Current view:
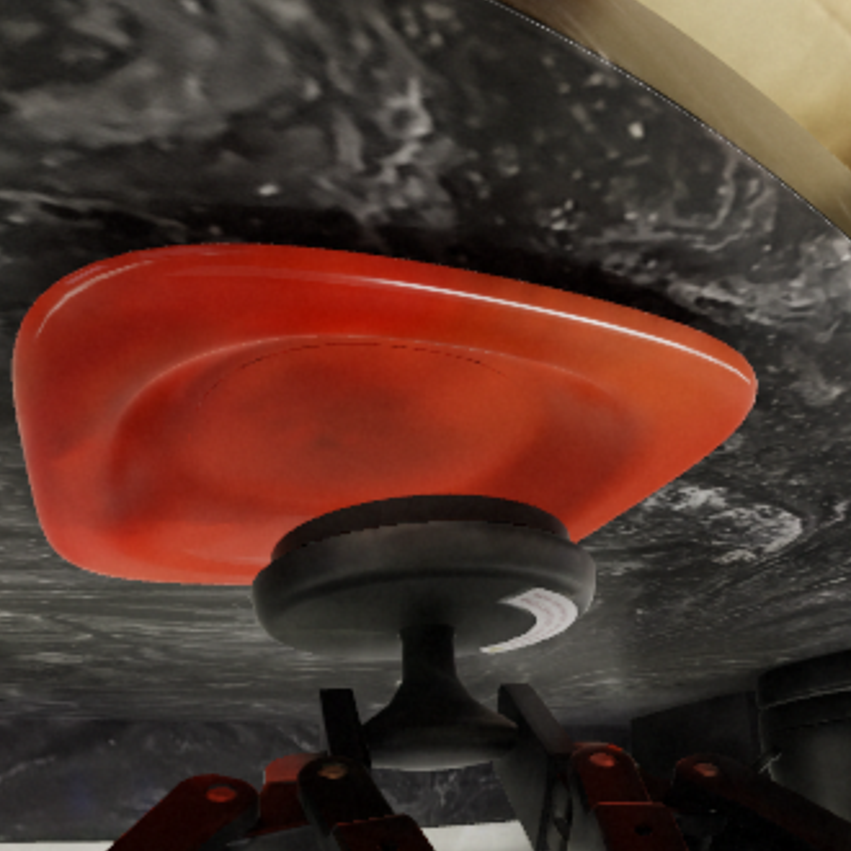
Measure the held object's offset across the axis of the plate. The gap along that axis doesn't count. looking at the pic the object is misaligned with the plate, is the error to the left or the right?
to the right
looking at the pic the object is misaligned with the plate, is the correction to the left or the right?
to the left
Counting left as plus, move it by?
13 mm
